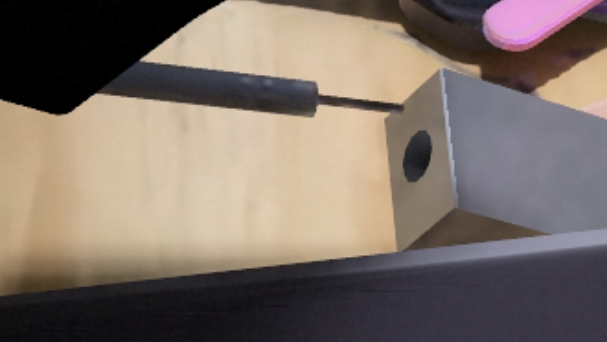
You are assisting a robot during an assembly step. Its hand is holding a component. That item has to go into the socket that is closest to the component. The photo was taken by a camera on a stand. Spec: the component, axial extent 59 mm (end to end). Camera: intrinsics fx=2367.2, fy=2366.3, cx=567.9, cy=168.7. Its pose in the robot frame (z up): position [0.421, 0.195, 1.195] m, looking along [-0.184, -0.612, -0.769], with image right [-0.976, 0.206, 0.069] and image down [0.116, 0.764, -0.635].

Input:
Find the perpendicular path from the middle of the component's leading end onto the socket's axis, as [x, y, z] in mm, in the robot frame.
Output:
[0.3, 8.7, -0.5]

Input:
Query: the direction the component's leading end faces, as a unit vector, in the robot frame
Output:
[-0.96, 0.03, -0.29]

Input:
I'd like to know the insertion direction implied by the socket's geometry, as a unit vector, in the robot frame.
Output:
[-0.85, 0.00, -0.52]

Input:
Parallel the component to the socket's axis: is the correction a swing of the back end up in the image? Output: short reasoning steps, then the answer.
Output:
Leading end at [402, 109]
30 mm back along its center line: [213, 87]
If it were straight, that would be at [233, 59]
The difference has a component of 32.8 px down in the image
At about 6.69 px/mm, that's 32.8 / 6.69 = 4.9 mm
Its back end leans asin(4.9 / 30) = 9° that way, so its leading end points up in the image
Answer: yes

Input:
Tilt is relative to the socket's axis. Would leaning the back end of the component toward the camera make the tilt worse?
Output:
No

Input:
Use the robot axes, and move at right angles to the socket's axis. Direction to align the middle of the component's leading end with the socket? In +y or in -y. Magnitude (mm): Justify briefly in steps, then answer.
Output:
Move down in the image ≈ 6.3 mm, along [0.38, 0.68, -0.63]
Move away from the camera ≈ -6.0 mm, along [0.35, -0.73, -0.58]
y: 6.3 × 0.68 + -6.0 × -0.73 = 8.7 mm
Answer: +y, 8.7 mm

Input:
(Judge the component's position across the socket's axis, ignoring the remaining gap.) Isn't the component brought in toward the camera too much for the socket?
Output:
No

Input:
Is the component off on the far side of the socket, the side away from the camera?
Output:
Yes
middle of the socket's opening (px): [417, 156]
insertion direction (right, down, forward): [0.80, 0.23, 0.56]
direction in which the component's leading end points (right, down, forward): [0.92, 0.10, 0.38]
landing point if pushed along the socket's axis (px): [410, 111]
